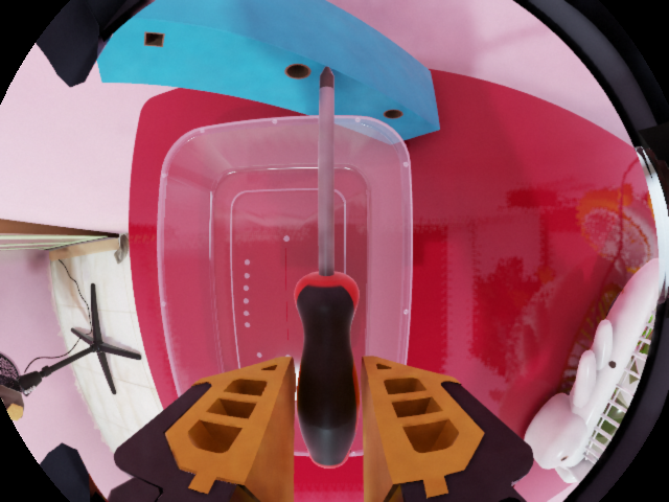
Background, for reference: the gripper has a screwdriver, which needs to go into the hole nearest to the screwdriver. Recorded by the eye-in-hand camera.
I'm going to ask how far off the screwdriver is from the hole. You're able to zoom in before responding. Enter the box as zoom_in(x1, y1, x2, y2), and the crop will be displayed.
zoom_in(250, 30, 390, 170)
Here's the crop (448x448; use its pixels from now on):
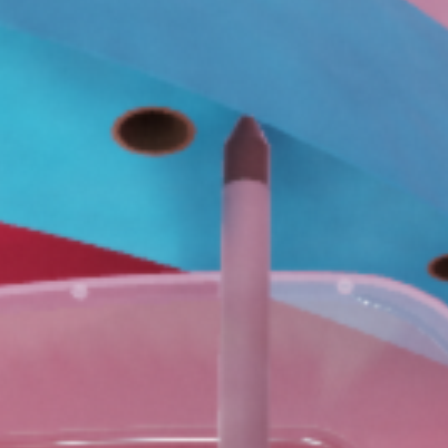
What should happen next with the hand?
Tilt the screwdriver's back end 7° towards the camera, pivoting on its leading end. Move the screwdriver 9.6 mm left and 3.7 mm away from the camera. Then push it straight in.
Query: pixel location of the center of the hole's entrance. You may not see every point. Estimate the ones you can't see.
[153, 132]
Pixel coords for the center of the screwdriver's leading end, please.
[246, 117]
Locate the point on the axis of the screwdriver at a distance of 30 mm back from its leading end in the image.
[244, 381]
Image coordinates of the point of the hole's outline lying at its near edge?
[152, 110]
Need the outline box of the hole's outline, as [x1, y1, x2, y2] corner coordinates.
[118, 110, 188, 152]
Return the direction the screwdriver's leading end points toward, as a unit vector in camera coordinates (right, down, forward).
[0.00, -0.99, -0.15]
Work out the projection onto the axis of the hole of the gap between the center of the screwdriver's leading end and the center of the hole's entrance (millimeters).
0.6 mm
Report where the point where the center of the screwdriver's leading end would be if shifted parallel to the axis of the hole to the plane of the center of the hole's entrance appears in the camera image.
[246, 113]
